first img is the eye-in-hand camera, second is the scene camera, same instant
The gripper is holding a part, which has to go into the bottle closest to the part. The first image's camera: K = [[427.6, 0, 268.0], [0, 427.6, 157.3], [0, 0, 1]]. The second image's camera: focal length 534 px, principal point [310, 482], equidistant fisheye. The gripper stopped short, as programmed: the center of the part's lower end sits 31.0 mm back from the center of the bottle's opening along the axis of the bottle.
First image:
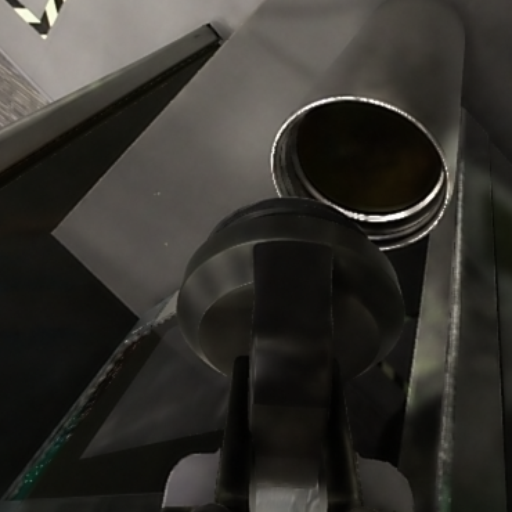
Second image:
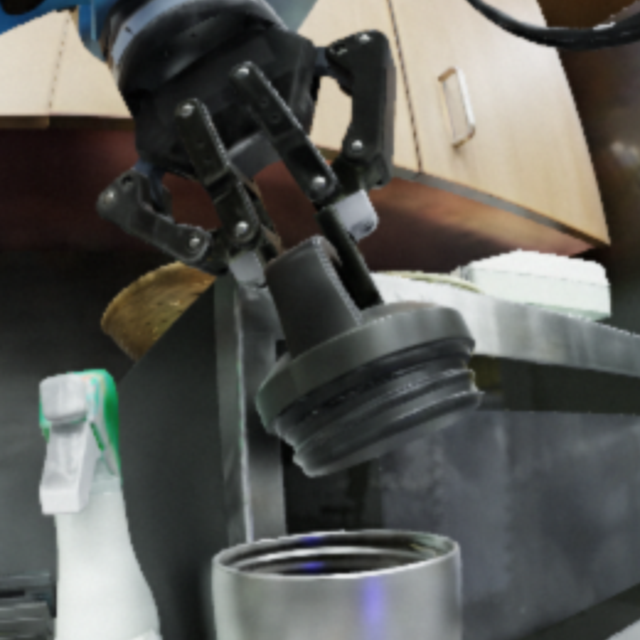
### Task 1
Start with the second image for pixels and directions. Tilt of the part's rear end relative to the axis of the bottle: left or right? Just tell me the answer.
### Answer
left
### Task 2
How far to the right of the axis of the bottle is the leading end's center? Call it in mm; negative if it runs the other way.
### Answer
21
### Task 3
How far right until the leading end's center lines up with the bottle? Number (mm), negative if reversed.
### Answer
-21
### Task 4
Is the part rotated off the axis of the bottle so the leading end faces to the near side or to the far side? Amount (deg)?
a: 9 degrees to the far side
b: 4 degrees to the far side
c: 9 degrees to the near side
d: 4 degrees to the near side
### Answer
d
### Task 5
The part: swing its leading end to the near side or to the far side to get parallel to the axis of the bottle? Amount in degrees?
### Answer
4 degrees to the far side
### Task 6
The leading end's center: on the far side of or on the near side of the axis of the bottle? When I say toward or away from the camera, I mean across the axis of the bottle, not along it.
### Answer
far side
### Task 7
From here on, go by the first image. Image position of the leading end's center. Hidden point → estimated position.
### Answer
[289, 258]
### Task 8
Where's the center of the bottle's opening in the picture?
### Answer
[353, 180]
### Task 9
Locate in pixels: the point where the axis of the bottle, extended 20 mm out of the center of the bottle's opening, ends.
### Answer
[341, 209]
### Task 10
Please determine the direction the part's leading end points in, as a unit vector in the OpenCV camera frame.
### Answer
[0.05, -0.52, 0.85]
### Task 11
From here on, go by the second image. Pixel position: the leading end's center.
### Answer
[395, 443]
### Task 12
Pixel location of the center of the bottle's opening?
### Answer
[335, 549]
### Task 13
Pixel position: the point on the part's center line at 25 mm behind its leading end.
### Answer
[366, 374]
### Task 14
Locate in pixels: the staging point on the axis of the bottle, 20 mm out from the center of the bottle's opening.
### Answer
[331, 483]
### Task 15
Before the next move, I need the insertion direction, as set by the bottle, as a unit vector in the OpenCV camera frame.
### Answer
[0.06, 1.00, 0.04]
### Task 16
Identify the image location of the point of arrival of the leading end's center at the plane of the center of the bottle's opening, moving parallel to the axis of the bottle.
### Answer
[400, 537]
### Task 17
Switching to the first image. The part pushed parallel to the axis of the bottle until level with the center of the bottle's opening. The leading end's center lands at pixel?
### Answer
[313, 211]
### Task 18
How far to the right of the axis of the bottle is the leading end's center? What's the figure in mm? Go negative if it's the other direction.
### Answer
-10
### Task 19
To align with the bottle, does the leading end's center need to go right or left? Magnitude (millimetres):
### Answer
10 mm right
